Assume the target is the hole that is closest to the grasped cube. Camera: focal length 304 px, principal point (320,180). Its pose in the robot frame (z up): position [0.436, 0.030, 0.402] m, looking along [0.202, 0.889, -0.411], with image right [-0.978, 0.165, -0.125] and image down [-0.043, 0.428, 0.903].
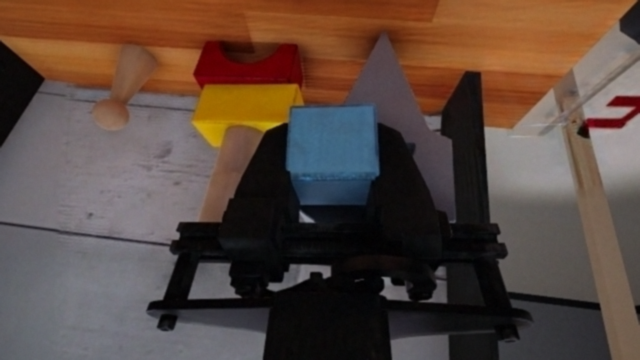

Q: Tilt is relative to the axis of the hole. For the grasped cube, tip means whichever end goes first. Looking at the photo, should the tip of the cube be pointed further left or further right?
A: It should be pointed further right.
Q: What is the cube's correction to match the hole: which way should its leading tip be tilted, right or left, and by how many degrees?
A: Right, 4.8 degrees
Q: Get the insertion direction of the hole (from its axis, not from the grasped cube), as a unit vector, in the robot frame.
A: [0.00, 1.00, 0.00]
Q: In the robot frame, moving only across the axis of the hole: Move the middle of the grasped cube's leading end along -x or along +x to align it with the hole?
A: -x
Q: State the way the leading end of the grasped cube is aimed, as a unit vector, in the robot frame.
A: [0.10, 0.99, -0.06]
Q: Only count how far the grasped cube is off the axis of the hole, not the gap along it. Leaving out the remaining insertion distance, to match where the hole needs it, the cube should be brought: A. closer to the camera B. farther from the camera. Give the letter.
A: B
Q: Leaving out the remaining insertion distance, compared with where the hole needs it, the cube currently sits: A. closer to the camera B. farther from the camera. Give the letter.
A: A
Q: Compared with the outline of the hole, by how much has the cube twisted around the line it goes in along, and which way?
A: Anticlockwise, 6.0°.
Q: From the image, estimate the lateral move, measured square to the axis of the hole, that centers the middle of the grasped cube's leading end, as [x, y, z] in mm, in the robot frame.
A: [-16.5, 0.0, -4.5]
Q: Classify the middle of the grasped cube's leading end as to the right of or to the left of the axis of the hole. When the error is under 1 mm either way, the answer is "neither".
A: left
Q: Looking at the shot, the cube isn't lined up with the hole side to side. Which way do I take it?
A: Right
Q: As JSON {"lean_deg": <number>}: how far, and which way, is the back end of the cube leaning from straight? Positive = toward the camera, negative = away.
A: {"lean_deg": 4.5}
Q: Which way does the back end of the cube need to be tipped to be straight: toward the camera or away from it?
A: The back end needs to be tipped away from the camera.
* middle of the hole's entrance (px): (374,173)
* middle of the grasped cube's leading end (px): (334,173)
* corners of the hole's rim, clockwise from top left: (340,141), (415,142), (415,211), (332,206)
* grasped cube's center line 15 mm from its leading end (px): (333,157)
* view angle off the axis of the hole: 26.5 degrees
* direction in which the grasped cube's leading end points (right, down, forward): [0.08, 0.37, 0.93]
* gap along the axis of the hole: 8 mm
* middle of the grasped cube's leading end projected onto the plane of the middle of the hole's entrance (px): (336,181)
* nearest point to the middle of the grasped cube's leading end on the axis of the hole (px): (374,165)
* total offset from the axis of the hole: 17 mm
